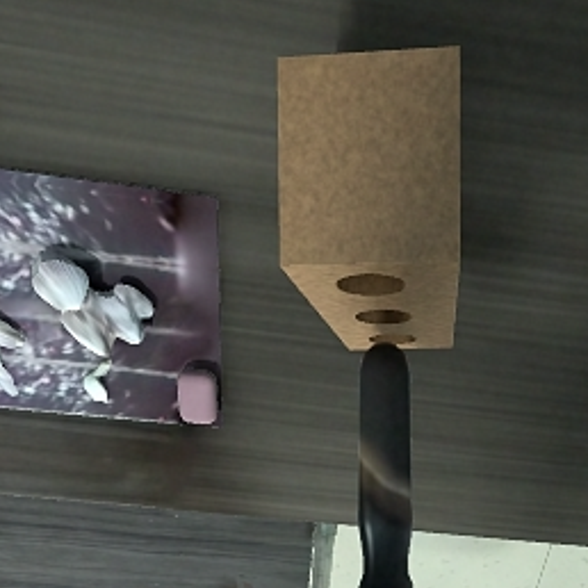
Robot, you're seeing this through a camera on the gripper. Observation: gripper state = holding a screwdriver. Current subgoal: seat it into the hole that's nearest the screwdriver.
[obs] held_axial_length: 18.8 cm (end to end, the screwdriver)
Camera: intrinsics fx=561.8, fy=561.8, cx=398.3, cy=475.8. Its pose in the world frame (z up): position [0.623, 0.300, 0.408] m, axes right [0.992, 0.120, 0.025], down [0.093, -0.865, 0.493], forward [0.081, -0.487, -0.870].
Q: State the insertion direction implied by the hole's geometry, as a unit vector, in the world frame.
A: [-0.10, 0.88, -0.47]
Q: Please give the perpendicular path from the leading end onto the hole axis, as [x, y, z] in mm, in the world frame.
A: [-0.5, 2.8, 5.4]
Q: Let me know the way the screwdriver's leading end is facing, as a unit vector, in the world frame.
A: [-0.08, 0.72, -0.69]
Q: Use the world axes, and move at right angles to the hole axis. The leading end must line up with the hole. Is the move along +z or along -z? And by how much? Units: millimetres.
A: Unclear from this view: probably between 1.0 mm -z and 14.0 mm +z. A closer look or another angle would help.
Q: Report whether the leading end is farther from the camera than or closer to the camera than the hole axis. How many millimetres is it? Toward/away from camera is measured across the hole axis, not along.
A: Hard to tell from this view: somewhere between 5.0 mm closer and 9.0 mm farther. I'd look again from closer, or from another side.
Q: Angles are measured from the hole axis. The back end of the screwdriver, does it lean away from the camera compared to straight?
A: No
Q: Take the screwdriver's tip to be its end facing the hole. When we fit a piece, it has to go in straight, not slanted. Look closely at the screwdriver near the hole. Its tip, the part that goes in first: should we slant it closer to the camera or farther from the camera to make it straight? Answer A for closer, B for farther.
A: A
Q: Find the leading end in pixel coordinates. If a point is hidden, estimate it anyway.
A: [384, 345]
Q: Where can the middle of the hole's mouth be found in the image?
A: [383, 317]
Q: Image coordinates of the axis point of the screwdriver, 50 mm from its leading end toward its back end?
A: [385, 480]
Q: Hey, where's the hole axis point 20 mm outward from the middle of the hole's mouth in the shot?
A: [384, 374]
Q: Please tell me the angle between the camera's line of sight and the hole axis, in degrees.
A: 75.7°
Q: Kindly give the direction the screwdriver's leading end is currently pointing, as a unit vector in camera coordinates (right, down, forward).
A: [-0.01, -0.97, 0.24]
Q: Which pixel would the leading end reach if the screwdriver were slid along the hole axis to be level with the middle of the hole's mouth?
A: [384, 321]
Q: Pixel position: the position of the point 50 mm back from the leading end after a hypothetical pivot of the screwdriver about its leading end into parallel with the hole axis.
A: [385, 484]
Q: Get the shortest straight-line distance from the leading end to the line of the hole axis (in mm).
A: 6.1 mm
